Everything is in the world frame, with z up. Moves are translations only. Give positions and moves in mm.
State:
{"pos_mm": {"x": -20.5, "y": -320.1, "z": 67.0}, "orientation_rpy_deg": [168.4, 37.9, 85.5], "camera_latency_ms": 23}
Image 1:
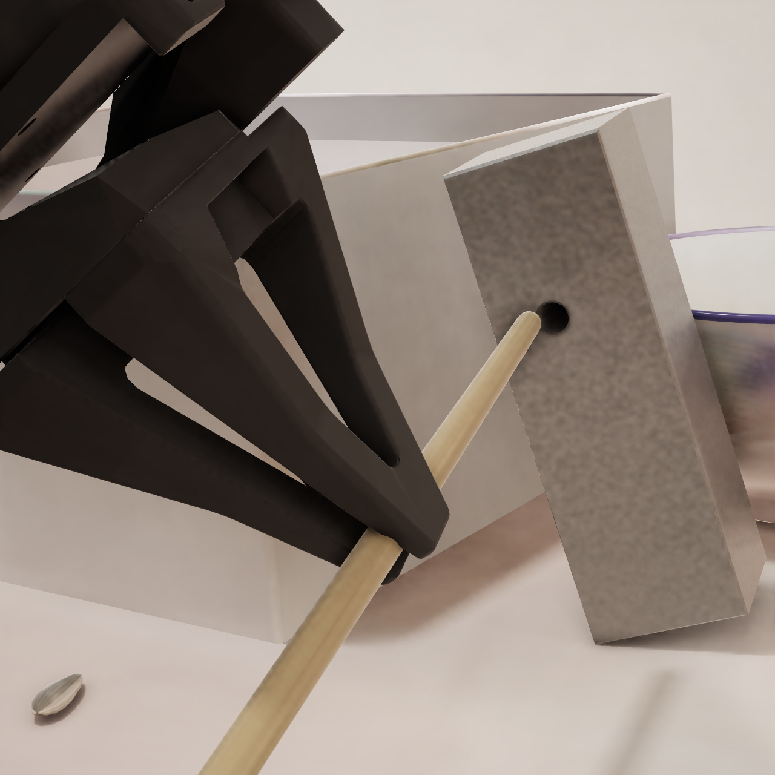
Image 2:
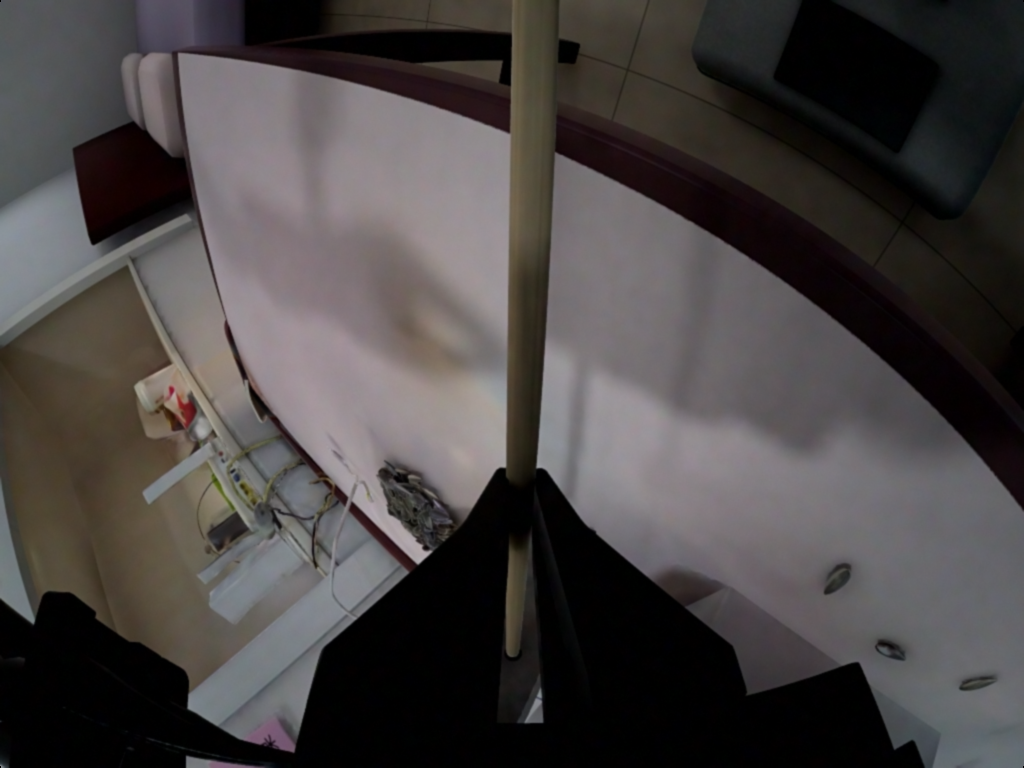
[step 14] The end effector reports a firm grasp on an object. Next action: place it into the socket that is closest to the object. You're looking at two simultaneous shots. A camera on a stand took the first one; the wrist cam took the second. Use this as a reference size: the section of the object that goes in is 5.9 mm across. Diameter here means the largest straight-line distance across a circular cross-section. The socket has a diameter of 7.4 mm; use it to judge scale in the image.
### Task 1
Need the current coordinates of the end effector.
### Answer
{"x": -20.5, "y": -320.1, "z": 67.0}
